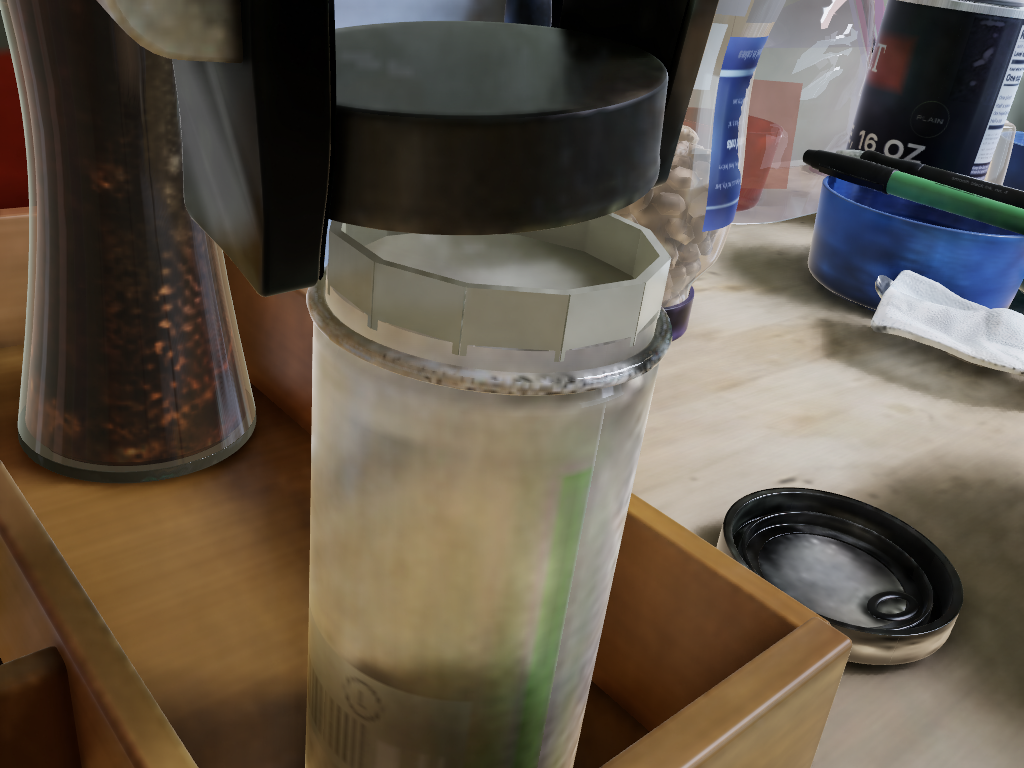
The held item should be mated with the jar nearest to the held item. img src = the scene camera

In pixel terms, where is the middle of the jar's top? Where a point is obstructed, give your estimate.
(500, 229)

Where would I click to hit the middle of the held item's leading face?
(459, 159)

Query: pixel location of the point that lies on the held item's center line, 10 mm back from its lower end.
(458, 78)

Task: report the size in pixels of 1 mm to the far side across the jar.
2.3

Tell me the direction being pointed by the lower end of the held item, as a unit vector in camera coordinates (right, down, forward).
[-0.02, 0.85, 0.53]

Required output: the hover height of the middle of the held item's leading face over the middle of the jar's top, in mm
8.1

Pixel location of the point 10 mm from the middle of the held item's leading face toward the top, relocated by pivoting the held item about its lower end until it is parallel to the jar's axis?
(466, 77)

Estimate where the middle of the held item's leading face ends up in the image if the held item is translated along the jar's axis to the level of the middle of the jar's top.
(453, 220)

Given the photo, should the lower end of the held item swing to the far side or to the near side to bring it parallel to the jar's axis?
near side

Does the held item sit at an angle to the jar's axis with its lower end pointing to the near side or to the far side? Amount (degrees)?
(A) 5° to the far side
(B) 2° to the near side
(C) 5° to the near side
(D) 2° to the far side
A

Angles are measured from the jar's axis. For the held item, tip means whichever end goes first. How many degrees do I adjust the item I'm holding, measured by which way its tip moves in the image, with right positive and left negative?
-6°

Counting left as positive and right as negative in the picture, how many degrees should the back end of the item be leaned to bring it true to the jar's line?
-6°

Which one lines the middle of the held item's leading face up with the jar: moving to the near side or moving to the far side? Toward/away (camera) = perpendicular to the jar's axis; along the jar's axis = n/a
near side

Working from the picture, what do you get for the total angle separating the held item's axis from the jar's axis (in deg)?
8
